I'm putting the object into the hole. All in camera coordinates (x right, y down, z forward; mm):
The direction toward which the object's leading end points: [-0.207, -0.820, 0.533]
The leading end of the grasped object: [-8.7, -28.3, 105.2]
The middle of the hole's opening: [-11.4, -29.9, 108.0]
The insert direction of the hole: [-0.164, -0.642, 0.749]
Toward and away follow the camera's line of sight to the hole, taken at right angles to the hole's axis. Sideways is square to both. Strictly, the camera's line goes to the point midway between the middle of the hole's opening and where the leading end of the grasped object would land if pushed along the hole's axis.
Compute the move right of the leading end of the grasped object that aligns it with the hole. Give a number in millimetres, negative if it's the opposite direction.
-2.2

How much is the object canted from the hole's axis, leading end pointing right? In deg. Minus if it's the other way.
-1

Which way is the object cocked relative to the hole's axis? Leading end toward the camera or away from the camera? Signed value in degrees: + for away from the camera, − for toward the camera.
-16
